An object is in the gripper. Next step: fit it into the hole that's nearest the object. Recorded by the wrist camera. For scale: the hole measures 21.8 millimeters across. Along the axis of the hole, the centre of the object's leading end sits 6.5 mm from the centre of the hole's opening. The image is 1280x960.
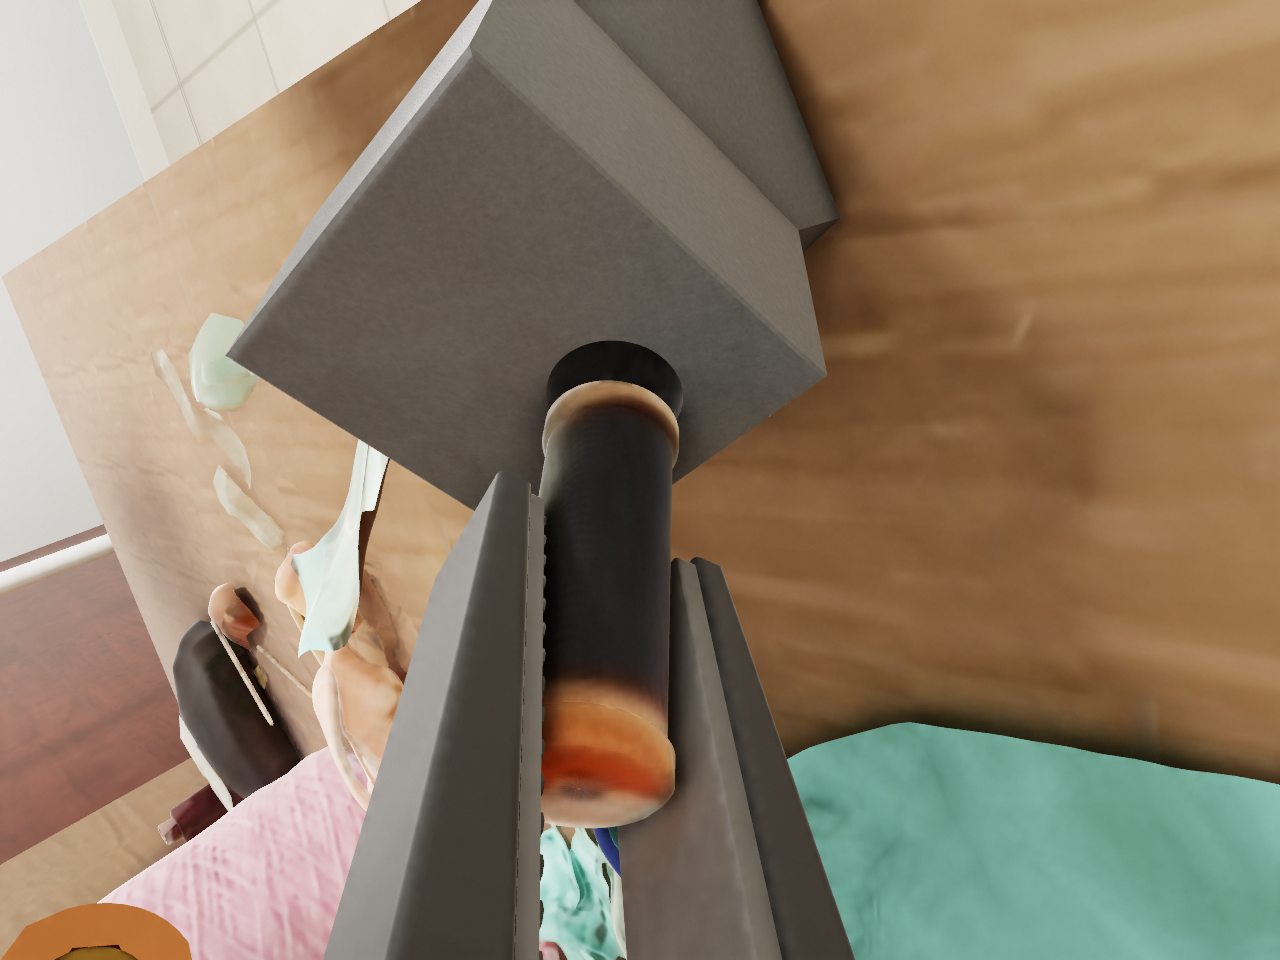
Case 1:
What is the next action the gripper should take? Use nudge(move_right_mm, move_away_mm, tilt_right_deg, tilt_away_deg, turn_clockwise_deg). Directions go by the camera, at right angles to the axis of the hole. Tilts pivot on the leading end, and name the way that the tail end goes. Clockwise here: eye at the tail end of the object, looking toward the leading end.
nudge(0.0, -1.5, 0, -1, 0)

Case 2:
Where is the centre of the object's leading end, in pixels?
(611, 431)

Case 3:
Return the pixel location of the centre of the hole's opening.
(614, 397)

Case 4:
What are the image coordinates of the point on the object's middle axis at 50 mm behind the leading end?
(585, 718)

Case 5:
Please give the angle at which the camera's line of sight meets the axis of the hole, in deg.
38 degrees

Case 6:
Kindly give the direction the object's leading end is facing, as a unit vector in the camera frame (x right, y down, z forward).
[0.04, -0.70, 0.71]

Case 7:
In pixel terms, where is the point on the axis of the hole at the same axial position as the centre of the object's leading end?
(612, 423)

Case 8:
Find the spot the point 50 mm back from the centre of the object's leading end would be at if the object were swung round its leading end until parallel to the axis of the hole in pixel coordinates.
(587, 715)

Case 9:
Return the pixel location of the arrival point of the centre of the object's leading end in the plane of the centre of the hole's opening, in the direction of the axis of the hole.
(614, 404)

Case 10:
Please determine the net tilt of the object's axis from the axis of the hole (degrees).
1 degree
